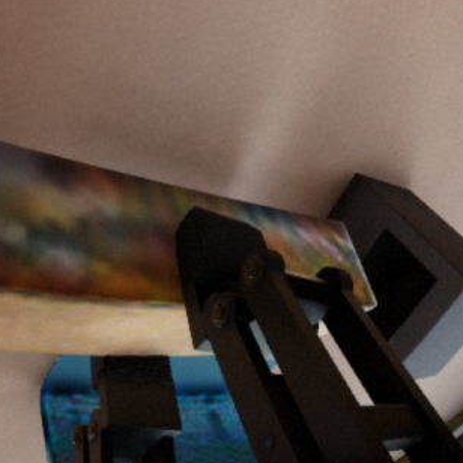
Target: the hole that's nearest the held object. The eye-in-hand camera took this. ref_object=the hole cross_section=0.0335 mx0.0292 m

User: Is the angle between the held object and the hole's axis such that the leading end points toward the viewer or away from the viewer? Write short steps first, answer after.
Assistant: If it were straight, the held object would be seen about 43° from end-on
It's seen about 38° from end-on
Its rear end leans 43 - 38 = 5° toward the viewer, so its leading end points away from the viewer
Answer: Away
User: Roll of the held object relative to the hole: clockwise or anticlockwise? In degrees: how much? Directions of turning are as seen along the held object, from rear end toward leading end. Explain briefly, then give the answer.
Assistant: Across its leading end, its midline runs from (304, 247) to (335, 329)
Matched to the hole, that would run from (294, 257) to (346, 320)
So it's rolled about 21° clockwise
Answer: 21 degrees clockwise
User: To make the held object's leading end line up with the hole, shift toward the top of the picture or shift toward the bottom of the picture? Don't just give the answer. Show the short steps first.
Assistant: Leading end at (319, 287), hole at (383, 289)
Gap along the axis ≈ 32.4 mm
Pushed straight in, it lands at (381, 291)
Its miss has a component of 2.4 px toward the bottom of the picture
Scale that way ≈ 2.82 px/mm
Offset = 2.4 / 2.82 = 0.9 mm
Answer: Up
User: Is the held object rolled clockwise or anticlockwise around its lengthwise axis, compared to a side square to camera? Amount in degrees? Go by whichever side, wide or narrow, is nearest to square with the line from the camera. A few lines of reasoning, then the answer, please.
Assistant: Across its leading end, its midline runs from (304, 247) to (335, 329)
Square to the camera, that would run from (321, 241) to (316, 333)
So it's rolled about 29° anticlockwise
Answer: 29 degrees anticlockwise
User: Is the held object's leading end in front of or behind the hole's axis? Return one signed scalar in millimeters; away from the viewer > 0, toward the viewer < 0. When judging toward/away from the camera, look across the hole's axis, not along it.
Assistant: +0.8
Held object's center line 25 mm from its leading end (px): (262, 284)
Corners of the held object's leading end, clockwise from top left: (270, 271), (342, 220), (378, 305), (296, 350)
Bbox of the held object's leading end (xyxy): [270, 220, 378, 350]
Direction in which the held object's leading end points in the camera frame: [0.74, 0.26, 0.62]
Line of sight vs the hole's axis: 35 degrees
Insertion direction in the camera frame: [0.79, 0.27, 0.55]
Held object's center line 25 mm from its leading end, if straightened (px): (257, 282)
